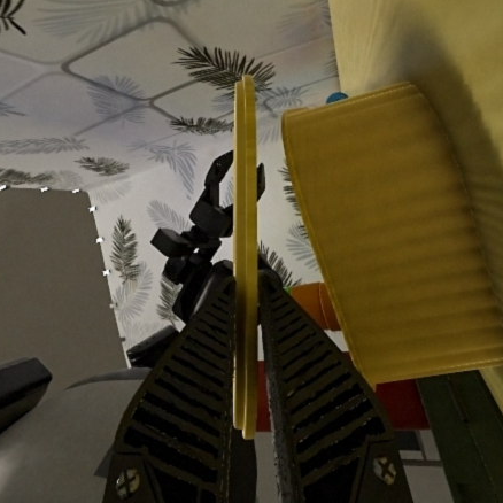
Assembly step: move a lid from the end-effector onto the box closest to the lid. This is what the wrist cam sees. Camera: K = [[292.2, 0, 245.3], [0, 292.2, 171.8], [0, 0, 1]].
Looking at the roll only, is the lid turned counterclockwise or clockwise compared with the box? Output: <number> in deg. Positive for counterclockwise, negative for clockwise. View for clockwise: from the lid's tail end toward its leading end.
+18.9

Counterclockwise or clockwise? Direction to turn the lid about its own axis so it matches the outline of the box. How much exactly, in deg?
Clockwise, 18.9 deg

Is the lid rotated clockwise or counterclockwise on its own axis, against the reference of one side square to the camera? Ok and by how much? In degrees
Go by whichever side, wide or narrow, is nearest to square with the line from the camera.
Clockwise, 2.4 deg

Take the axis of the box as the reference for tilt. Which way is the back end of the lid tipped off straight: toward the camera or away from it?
The back end is tipped toward the camera.

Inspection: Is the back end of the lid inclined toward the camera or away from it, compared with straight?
The back end is inclined 24.8° toward the camera.

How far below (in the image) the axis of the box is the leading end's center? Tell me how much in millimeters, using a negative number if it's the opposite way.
+3.7

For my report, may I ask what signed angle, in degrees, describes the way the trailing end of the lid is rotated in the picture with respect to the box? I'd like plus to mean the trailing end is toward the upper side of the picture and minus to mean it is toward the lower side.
+14.0°

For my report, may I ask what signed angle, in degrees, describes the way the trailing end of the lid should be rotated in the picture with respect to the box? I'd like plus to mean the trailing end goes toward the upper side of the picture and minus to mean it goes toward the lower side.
-14.0°
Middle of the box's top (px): x=329, y=203
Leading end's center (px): x=243, y=230
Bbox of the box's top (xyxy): [280, 107, 371, 392]
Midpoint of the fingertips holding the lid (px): x=247, y=279
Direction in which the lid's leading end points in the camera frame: [1.00, 0.01, 0.04]
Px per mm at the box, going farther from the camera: 0.1
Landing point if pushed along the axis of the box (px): x=325, y=209
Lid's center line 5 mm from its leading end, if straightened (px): x=238, y=231
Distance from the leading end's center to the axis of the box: 34.1 mm
